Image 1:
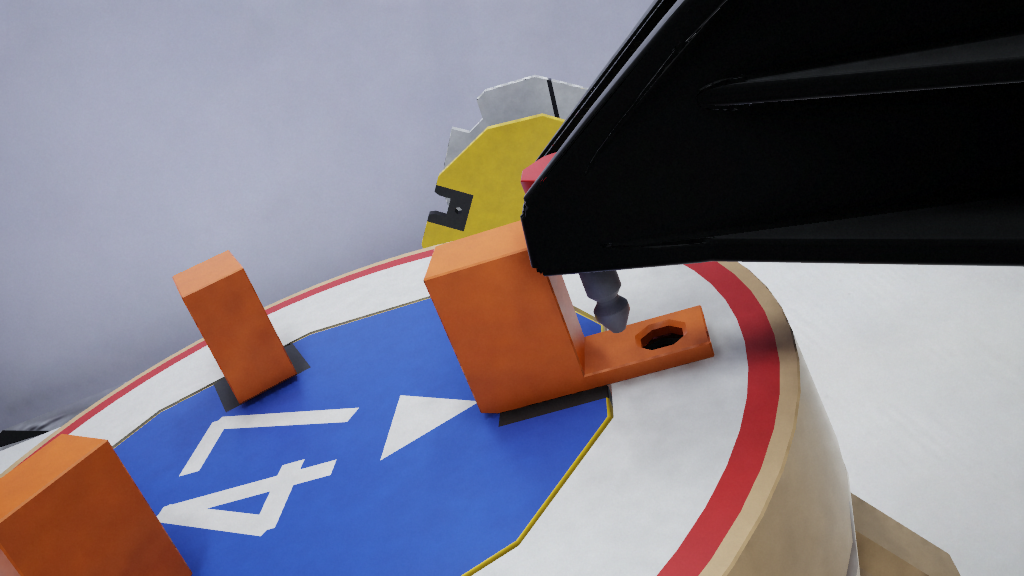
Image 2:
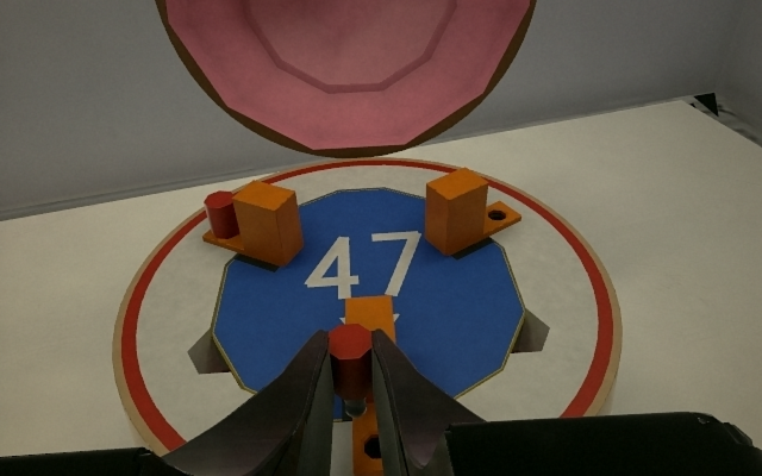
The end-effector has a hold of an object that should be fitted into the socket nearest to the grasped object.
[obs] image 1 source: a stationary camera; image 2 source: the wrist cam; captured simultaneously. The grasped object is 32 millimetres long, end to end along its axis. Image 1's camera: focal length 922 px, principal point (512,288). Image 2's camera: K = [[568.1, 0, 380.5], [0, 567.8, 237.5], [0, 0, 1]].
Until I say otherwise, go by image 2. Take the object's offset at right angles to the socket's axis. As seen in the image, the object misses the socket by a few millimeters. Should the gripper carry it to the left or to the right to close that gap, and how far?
To the right, 5.0 mm
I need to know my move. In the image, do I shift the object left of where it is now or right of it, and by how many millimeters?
Right of it, 5.0 mm
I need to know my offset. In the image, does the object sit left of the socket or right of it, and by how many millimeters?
Left of it, 5.0 mm
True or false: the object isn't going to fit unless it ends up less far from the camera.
True
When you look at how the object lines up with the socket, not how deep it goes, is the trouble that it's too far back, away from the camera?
Yes
